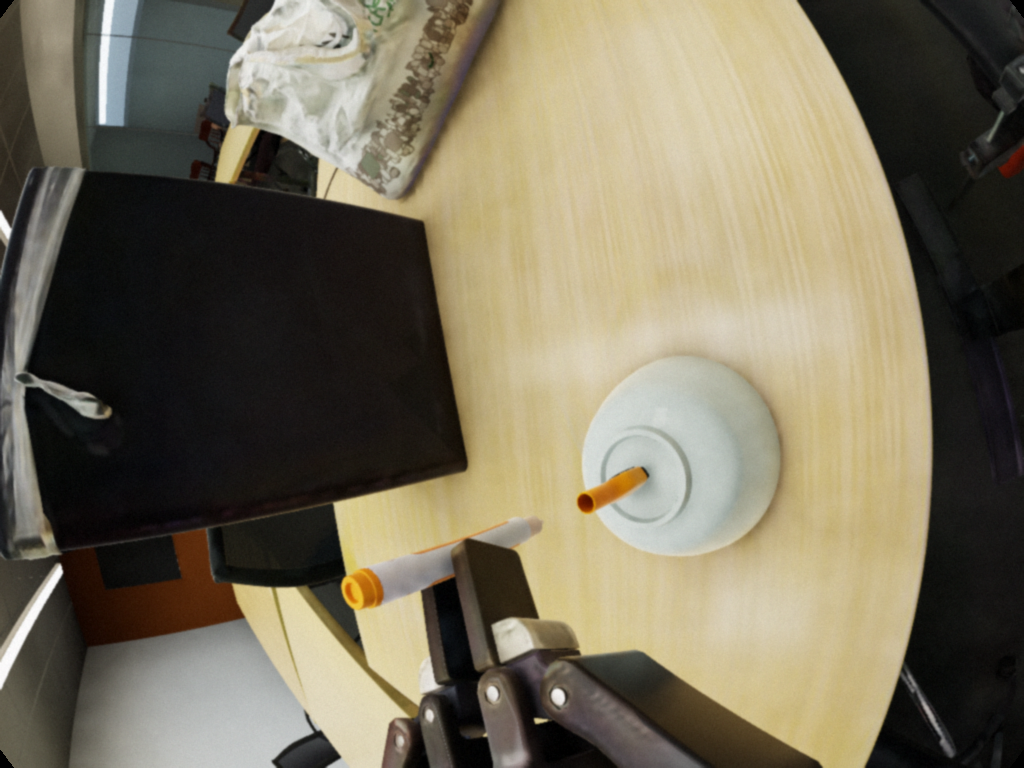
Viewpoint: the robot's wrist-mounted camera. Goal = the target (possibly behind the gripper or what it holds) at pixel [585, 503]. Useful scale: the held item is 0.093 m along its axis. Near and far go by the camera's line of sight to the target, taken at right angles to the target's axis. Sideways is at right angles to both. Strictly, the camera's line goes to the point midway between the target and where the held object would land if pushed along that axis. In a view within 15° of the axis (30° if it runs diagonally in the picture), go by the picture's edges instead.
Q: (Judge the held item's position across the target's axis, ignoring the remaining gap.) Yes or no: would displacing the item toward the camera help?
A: Yes

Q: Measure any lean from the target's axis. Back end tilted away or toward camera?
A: toward

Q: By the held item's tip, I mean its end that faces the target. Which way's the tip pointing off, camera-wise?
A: Away from the camera.

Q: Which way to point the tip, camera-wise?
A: Toward the camera.
